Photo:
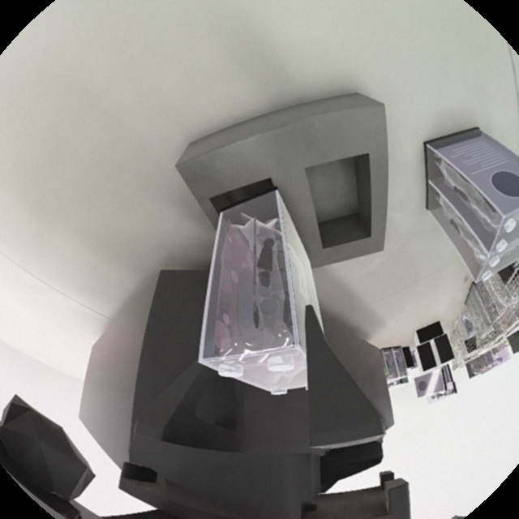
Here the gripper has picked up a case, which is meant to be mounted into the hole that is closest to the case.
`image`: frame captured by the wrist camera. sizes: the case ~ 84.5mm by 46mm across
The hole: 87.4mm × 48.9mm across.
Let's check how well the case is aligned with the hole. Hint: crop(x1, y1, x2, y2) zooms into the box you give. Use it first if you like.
crop(150, 70, 470, 390)
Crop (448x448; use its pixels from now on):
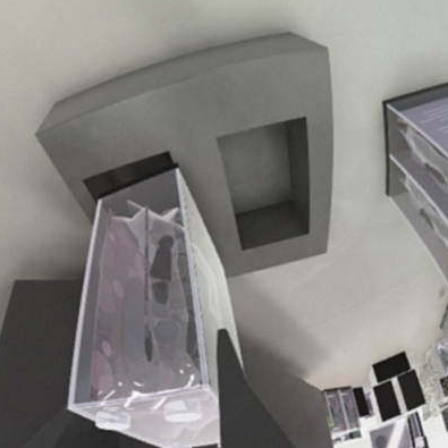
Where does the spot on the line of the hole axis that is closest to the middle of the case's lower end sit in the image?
(152, 227)
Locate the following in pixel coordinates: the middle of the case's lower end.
(167, 232)
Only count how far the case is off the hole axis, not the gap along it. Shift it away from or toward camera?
Toward
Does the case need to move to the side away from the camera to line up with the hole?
No
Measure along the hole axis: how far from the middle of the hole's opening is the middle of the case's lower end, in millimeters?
3 mm
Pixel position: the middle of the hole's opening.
(152, 223)
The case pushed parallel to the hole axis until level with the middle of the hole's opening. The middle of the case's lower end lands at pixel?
(167, 229)
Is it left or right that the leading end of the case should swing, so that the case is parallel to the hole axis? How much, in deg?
0°
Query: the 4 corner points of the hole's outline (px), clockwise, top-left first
(81, 180), (168, 150), (207, 259), (140, 276)
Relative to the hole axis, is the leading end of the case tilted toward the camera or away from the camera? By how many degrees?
2° away
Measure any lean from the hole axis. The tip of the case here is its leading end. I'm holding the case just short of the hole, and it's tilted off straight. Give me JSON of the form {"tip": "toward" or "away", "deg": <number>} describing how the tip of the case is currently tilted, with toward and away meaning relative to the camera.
{"tip": "away", "deg": 2}
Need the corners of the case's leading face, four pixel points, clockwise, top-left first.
(99, 194), (177, 162), (222, 264), (160, 283)
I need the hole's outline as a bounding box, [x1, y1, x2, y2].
[81, 150, 207, 276]
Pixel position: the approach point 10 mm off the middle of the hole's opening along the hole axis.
(152, 235)
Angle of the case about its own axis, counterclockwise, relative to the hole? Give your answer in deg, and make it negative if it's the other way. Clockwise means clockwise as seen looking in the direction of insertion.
5
